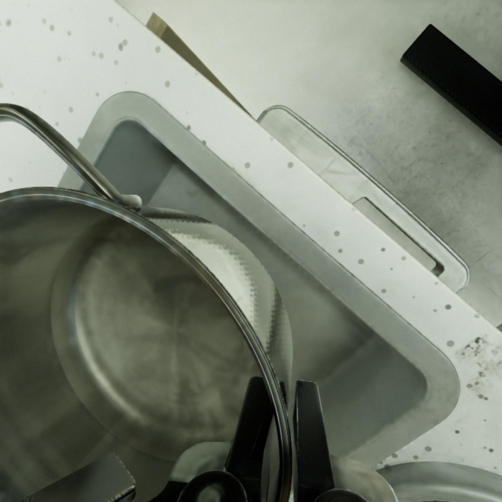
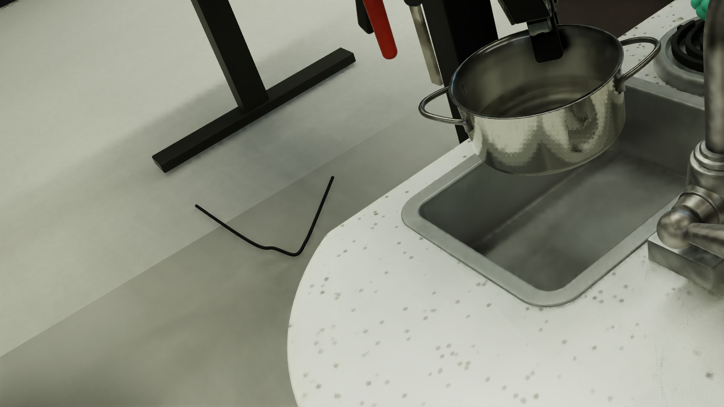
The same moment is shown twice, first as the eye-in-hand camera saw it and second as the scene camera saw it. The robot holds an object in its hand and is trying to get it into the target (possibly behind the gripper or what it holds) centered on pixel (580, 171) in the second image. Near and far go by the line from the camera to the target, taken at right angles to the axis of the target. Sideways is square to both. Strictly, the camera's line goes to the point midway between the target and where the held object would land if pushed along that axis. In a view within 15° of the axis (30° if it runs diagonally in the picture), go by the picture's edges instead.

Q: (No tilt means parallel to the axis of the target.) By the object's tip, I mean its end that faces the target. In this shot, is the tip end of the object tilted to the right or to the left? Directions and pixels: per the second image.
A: It's tilted to the right.

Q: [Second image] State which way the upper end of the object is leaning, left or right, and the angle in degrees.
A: Left, 2 degrees

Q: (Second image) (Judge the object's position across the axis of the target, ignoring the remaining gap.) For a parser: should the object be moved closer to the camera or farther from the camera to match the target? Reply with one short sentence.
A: It should be moved closer to the camera.

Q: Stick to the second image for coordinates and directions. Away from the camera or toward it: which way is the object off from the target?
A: away

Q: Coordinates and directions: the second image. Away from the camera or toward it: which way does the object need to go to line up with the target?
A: toward

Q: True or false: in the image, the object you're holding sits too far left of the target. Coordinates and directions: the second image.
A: True

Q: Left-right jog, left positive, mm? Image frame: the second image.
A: -18.6 mm

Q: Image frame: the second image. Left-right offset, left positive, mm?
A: 18.6 mm
